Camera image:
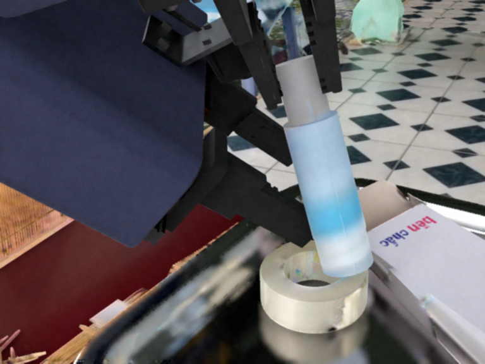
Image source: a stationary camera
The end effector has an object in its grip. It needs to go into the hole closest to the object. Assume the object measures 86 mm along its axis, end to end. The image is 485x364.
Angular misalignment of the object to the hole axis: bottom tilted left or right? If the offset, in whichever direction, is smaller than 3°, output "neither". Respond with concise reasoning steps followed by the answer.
Bottom at [347, 264]
50 mm back along its center line: [318, 150]
If it were straight, that would be at [353, 153]
The difference has a component of 35.2 px left
At about 2.65 px/mm, that's 35.2 / 2.65 = 13.3 mm
Its tail end leans asin(13.3 / 50) = 15° that way, so its bottom points right
So: right

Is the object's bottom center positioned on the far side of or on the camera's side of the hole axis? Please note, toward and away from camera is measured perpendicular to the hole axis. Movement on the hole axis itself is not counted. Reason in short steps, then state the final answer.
Bottom at [347, 264], hole at [313, 268]
Gap along the axis ≈ 9.5 mm
Pushed straight in, it lands at [346, 283]
Its miss has a component of 13.6 px towards the camera
Scale that way ≈ 1.36 px/mm
Offset = 13.6 / 1.36 = 10.0 mm
So: camera's side

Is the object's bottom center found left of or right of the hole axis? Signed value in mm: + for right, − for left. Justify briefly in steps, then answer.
Bottom at [347, 264], hole at [313, 268]
Gap along the axis ≈ 9.5 mm
Pushed straight in, it lands at [346, 283]
Its miss has a component of 33.7 px right
Scale that way ≈ 2.36 px/mm
Offset = 33.7 / 2.36 = 14.3 mm
So: 14.3

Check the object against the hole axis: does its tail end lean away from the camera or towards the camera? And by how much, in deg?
9° away

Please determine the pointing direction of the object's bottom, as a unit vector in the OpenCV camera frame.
[0.28, 0.93, 0.25]

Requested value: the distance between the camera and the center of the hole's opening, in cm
25.8 cm

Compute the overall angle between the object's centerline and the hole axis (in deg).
18
